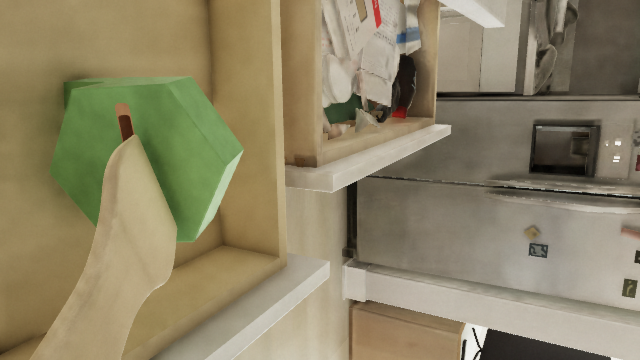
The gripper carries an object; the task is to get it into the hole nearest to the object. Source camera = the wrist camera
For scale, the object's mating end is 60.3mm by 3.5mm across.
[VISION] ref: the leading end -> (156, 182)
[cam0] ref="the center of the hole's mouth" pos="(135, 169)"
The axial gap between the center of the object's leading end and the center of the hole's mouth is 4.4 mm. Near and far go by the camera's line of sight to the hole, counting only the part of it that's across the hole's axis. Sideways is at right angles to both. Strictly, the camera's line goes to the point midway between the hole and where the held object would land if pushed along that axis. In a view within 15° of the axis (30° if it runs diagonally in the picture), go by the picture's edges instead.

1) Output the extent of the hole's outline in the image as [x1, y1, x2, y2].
[117, 114, 151, 220]

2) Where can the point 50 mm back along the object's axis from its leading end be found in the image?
(143, 210)

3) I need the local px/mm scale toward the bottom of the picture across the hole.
1.8

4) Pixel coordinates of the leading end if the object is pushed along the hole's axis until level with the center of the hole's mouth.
(159, 180)

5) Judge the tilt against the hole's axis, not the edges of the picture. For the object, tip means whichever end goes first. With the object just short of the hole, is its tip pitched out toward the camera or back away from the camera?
Back away from the camera

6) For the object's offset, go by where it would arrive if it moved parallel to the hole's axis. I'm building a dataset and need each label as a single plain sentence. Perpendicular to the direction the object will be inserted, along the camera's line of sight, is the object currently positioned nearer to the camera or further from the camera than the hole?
It is positioned nearer to the camera.

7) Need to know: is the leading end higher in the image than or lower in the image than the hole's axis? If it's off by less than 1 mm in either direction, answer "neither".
Lower

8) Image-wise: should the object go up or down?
Up

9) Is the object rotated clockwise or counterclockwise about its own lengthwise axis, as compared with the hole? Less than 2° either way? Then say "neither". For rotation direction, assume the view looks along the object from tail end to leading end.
Counterclockwise

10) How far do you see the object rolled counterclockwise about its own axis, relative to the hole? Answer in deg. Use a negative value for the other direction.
12
